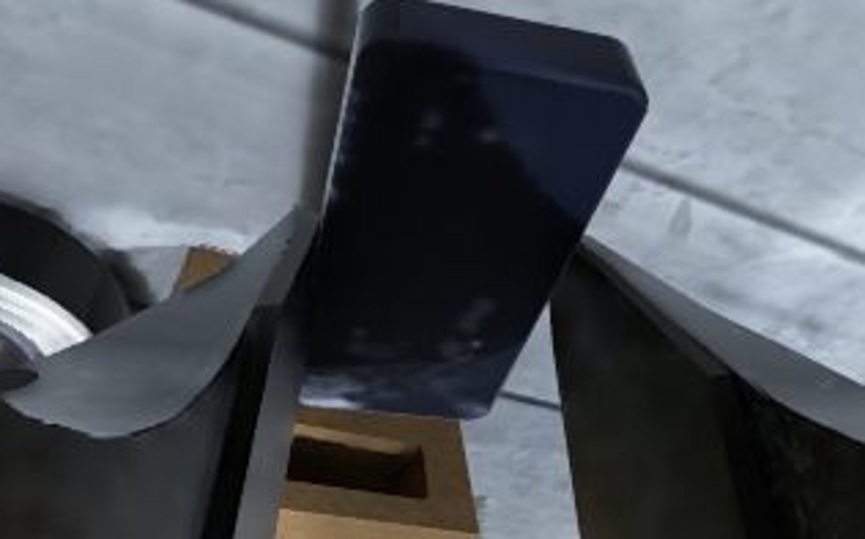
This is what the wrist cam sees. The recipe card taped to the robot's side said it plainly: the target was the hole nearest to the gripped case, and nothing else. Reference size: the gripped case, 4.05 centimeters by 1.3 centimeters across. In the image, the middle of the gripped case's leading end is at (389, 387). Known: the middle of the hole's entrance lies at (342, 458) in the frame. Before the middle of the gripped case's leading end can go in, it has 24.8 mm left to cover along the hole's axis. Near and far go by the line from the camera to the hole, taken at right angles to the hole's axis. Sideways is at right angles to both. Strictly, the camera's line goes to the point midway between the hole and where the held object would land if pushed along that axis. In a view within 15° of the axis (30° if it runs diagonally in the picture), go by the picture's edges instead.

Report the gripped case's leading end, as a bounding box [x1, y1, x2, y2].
[293, 350, 479, 424]

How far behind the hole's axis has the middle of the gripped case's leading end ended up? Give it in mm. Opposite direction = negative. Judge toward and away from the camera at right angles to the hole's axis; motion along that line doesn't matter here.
+0.5

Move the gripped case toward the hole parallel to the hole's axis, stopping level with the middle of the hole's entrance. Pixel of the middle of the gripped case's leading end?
(342, 456)

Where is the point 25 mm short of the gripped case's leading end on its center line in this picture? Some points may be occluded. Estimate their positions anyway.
(414, 314)

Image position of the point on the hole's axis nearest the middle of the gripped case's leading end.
(388, 389)

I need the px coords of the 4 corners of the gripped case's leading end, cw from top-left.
(300, 350), (474, 369), (479, 424), (293, 408)

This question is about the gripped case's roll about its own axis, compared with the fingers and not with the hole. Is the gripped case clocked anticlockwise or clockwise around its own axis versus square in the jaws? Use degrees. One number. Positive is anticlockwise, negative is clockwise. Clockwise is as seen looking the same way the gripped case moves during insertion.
+1

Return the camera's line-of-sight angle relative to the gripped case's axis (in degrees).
33°

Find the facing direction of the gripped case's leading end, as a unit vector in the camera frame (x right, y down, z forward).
[-0.24, 0.75, 0.62]

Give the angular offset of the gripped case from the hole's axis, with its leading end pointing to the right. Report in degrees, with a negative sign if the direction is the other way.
+8

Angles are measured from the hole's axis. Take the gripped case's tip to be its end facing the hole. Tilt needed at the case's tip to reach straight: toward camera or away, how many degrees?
Toward, 13°
